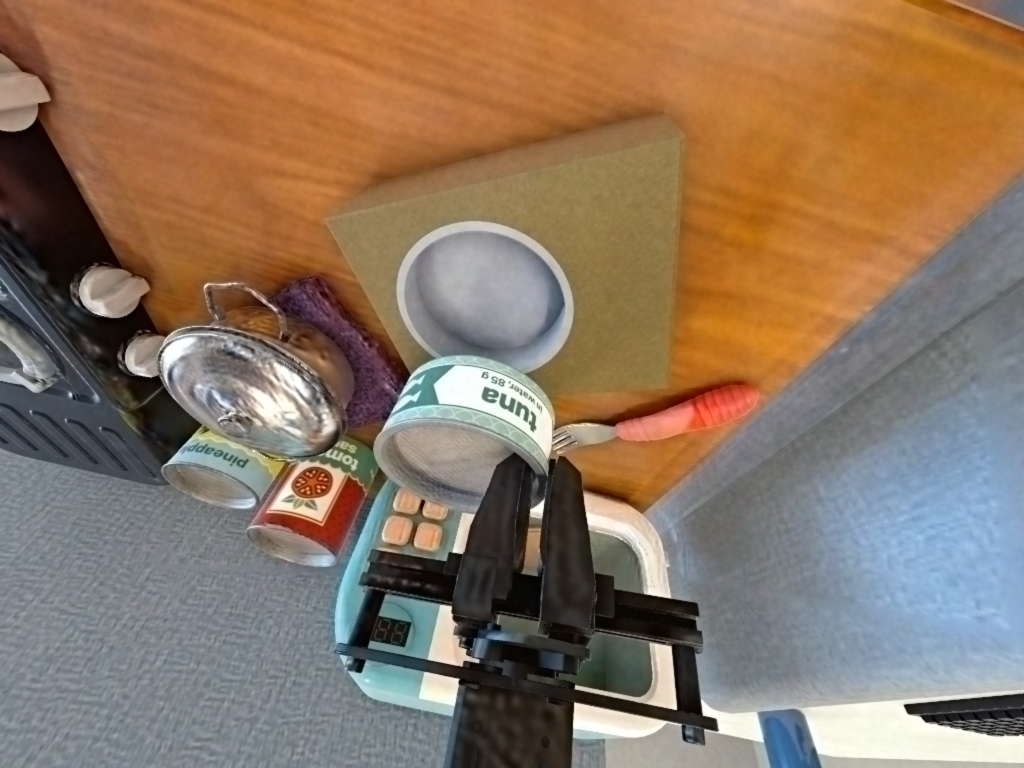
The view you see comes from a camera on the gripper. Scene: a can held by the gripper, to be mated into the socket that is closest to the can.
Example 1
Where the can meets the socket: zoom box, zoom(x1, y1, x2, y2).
zoom(320, 120, 710, 510)
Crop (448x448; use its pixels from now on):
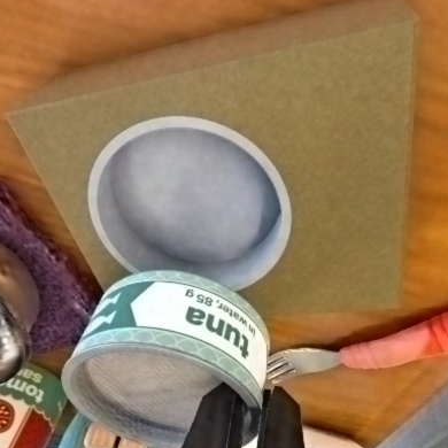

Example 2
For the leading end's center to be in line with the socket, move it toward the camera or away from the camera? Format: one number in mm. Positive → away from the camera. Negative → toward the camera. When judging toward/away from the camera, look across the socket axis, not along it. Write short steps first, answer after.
Leading end at (183, 333), socket at (188, 220)
Gap along the axis ≈ 27.8 mm
Pushed straight in, it lands at (196, 283)
Its miss has a component of 57.9 px away from the camera
Scale that way ≈ 1.98 px/mm
Offset = 57.9 / 1.98 = 29.2 mm
=> -29.2

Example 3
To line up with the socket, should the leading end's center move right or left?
Left

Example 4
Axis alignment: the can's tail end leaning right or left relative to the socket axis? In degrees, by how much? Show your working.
Leading end at (183, 333)
30 mm back along its center line: (161, 404)
If it were straight, that would be at (165, 402)
The difference has a component of 3.1 px left
At about 3.11 px/mm, that's 3.1 / 3.11 = 1.0 mm
Its tail end leans asin(1.0 / 30) = 2° that way, so its leading end points right
=> Left, 2°

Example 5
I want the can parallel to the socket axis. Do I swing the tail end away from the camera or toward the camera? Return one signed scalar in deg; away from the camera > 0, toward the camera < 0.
-3

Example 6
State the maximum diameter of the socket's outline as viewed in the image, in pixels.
189 px

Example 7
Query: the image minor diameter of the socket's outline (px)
158 px

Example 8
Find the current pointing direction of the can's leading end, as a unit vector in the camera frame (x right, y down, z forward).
[0.18, -0.72, 0.67]

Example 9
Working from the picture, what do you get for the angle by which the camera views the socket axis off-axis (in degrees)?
35°

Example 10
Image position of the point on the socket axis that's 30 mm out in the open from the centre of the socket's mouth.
(171, 273)
